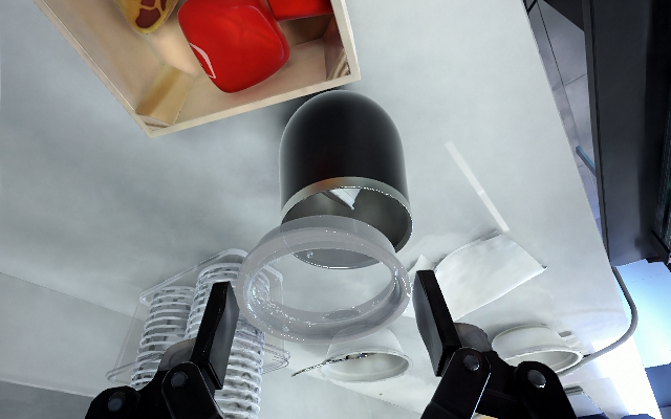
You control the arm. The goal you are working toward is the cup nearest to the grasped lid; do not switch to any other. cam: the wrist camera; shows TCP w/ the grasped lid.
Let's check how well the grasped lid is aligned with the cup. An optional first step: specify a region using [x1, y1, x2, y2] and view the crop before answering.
[150, 90, 470, 410]
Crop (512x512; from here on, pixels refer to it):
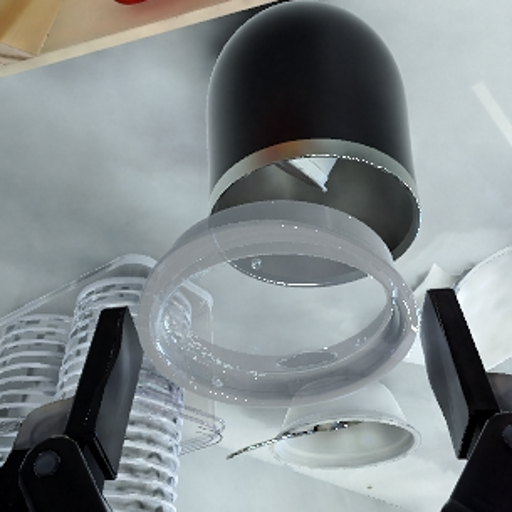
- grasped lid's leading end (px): (280, 289)
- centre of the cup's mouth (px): (314, 230)
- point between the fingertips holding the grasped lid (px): (278, 288)
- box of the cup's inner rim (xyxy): [212, 159, 416, 285]
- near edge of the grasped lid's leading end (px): (272, 199)
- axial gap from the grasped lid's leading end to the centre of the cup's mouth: 35.2 mm
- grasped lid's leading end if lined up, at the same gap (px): (320, 315)
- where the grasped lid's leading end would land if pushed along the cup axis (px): (278, 201)

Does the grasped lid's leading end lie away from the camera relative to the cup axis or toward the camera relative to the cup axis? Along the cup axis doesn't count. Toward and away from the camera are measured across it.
toward

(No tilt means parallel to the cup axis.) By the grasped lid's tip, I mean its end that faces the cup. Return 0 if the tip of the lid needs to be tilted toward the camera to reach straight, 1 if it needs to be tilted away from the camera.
0
